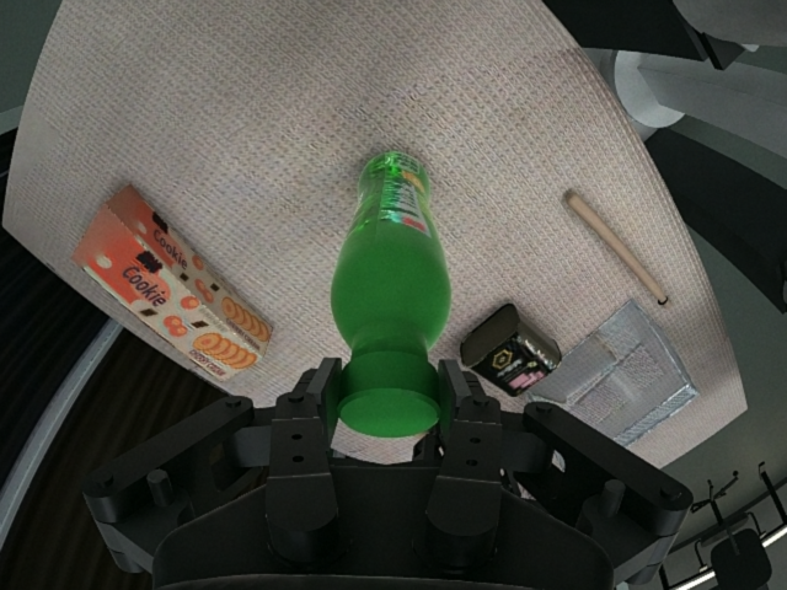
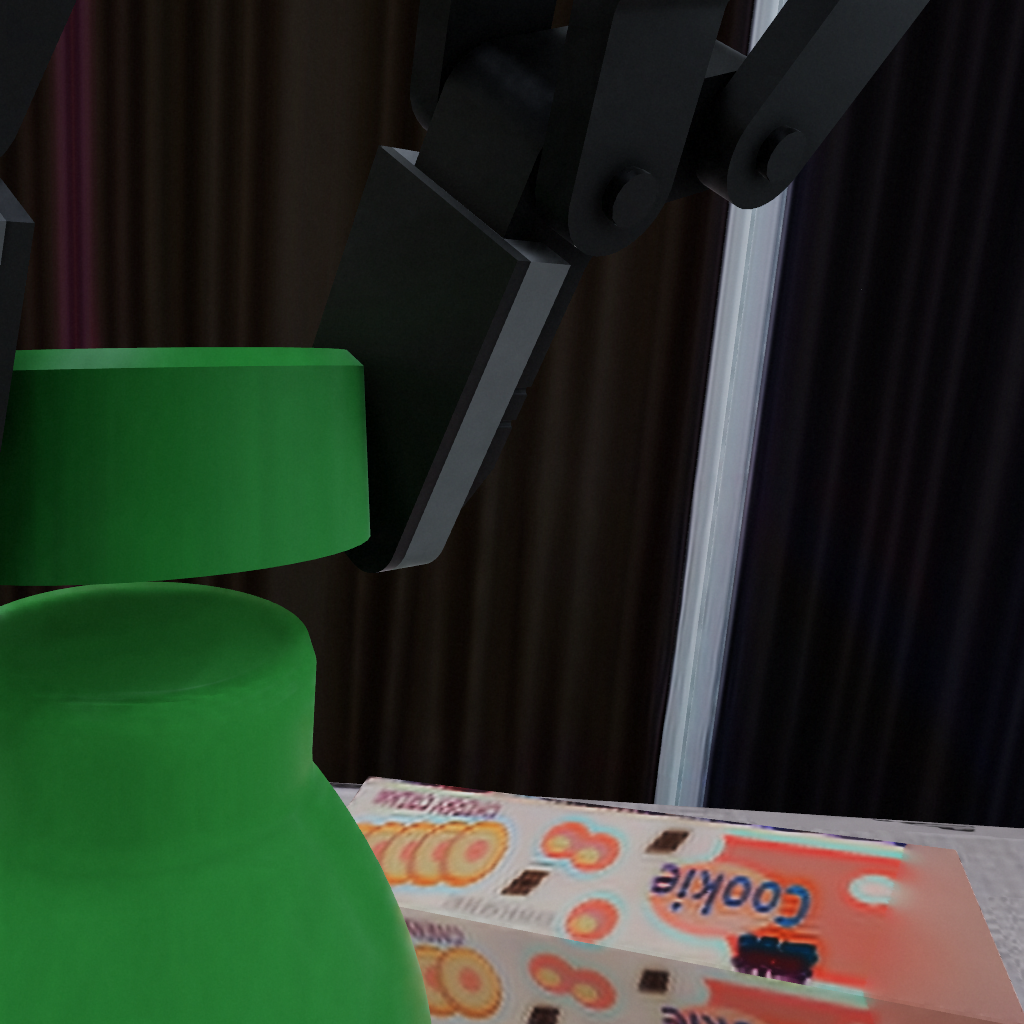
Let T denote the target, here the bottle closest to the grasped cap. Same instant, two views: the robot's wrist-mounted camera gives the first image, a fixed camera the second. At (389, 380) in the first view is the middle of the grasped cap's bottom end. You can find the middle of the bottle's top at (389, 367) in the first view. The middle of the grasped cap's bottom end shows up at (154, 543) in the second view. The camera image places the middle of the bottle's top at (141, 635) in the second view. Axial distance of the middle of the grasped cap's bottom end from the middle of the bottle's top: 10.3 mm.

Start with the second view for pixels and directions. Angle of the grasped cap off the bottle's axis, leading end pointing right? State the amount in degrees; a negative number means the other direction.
+4
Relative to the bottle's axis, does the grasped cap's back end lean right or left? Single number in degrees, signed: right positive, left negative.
-4
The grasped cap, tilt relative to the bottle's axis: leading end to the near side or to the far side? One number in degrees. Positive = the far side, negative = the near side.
-9
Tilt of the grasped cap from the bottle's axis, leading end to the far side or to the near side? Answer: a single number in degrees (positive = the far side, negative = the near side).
-9
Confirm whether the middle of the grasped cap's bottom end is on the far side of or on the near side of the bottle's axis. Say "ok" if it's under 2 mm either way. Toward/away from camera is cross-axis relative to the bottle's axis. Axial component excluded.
Near side
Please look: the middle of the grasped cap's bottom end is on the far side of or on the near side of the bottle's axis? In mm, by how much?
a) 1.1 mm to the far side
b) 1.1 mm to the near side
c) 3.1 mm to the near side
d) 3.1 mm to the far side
c
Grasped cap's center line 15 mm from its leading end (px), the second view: (143, 381)
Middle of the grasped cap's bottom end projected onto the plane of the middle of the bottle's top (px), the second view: (152, 646)
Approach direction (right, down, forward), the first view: [0.01, -0.57, 0.82]
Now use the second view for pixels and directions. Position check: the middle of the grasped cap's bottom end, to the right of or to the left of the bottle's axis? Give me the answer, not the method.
Right
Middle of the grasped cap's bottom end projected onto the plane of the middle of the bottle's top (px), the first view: (390, 362)
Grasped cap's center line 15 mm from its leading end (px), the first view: (388, 412)
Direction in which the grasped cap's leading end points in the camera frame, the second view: [0.02, 0.99, 0.13]
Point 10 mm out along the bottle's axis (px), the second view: (142, 537)
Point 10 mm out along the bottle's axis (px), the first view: (388, 384)
